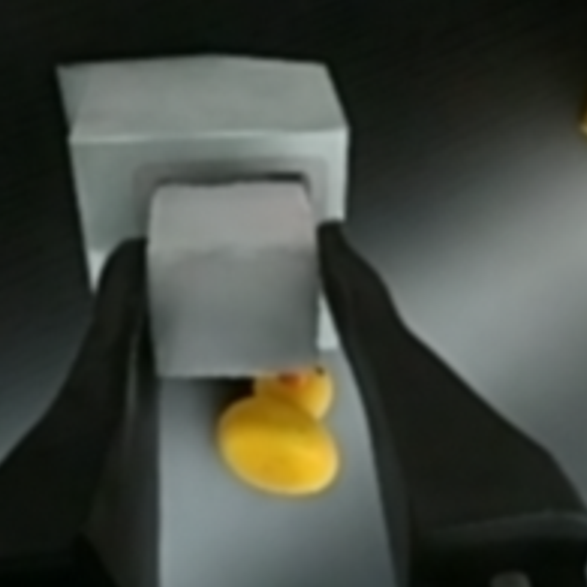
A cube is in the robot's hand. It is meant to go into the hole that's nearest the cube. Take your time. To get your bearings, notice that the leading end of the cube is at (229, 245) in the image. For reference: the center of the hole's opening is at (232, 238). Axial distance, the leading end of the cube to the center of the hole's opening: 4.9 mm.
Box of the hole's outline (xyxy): [148, 169, 310, 301]
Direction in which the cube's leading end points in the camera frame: [-0.01, -0.35, 0.94]
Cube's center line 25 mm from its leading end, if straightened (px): (232, 320)
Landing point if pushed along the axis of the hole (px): (228, 232)
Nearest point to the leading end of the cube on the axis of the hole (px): (232, 251)

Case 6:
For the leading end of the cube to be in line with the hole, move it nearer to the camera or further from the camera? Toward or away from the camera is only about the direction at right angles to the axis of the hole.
Further

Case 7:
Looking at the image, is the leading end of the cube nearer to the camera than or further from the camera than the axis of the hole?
Nearer

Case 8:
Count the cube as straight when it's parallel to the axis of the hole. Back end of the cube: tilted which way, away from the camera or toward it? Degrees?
Toward the camera, 7°

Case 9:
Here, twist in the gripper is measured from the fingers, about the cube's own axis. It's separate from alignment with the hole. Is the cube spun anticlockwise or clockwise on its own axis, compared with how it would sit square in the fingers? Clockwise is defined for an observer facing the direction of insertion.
Clockwise
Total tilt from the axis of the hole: 7°
